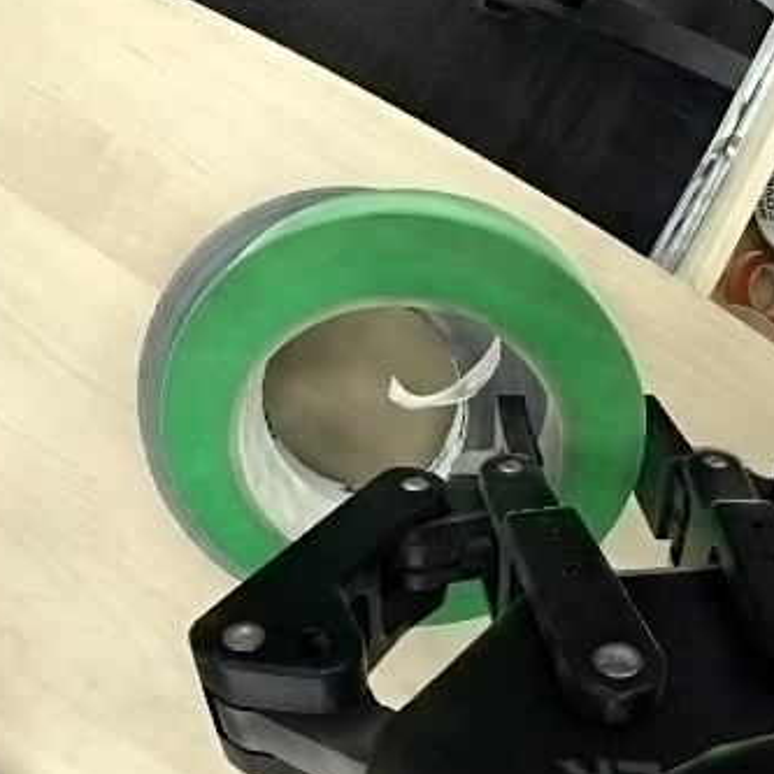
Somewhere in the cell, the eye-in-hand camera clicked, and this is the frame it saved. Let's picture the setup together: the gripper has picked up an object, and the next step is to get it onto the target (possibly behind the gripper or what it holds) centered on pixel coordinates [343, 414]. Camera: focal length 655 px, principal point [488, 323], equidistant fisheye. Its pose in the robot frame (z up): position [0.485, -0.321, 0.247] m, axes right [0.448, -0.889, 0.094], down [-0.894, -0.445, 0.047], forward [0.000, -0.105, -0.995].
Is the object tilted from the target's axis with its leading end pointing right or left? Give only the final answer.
right
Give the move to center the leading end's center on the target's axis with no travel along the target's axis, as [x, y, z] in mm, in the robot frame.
[-14.1, 13.7, 0.0]
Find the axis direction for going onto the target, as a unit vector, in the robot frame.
[0.00, 0.00, -1.00]
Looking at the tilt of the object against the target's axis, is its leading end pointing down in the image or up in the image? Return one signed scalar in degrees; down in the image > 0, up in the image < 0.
-19
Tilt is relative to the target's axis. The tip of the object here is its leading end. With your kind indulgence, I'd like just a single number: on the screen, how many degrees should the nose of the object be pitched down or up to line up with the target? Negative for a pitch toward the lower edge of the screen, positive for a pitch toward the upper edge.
-19°
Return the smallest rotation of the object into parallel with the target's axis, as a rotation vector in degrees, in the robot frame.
[-6, 18, 0]
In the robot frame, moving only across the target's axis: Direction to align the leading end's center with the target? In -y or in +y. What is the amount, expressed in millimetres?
14 mm +y
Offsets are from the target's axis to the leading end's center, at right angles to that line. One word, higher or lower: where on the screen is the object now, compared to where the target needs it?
higher
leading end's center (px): [400, 408]
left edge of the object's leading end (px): [191, 401]
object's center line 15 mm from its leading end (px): [395, 438]
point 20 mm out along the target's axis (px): [334, 427]
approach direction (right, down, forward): [-0.09, -0.05, 0.99]
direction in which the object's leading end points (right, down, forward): [-0.04, -0.37, 0.93]
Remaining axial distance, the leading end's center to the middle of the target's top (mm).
Unclear when looking along the axis: probably 15 to 37 mm. A side view would settle it.
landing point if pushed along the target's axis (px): [403, 393]
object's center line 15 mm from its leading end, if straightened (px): [398, 419]
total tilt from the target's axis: 19°
